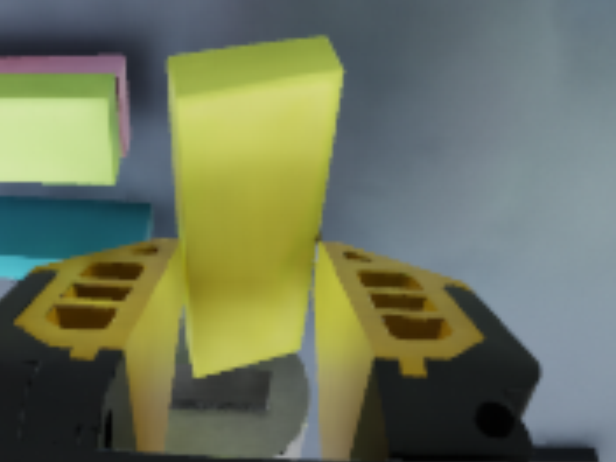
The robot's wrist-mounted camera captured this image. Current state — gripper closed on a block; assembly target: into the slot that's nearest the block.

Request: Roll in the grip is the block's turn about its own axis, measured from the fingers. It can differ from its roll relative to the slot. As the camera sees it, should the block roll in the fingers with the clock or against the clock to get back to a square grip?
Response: with the clock
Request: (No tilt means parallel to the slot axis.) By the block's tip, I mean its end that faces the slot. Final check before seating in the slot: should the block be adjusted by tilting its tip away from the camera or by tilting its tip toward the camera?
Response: It should be adjusted by tilting its tip 4° toward the camera.
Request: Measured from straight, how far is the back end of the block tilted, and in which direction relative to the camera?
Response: 4°, toward the camera
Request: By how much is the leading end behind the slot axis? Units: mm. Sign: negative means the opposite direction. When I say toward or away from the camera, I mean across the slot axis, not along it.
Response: 0.2
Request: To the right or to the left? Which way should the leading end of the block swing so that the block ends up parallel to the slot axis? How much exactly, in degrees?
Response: left, 1°
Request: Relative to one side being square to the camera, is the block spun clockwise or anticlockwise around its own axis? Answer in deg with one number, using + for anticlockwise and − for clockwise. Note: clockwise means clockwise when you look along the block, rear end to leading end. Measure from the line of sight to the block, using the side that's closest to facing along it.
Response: 18
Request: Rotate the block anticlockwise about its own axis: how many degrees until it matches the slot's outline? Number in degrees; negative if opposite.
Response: -19
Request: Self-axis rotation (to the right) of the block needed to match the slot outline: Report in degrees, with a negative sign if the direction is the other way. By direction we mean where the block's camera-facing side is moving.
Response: -19
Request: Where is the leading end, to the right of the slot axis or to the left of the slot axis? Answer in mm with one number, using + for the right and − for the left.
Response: 8.0
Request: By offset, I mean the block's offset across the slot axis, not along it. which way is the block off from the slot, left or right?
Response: right
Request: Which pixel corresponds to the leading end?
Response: [243, 347]
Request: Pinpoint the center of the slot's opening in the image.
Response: [214, 389]
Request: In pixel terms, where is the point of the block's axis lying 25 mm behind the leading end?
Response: [246, 293]
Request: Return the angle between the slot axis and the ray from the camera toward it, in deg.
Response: 32°
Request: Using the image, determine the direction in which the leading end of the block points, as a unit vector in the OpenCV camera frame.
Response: [-0.06, 0.57, 0.82]
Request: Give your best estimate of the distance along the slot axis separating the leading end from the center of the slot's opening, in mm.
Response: 21.7 mm
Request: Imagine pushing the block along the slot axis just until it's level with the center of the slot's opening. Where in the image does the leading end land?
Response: [241, 389]
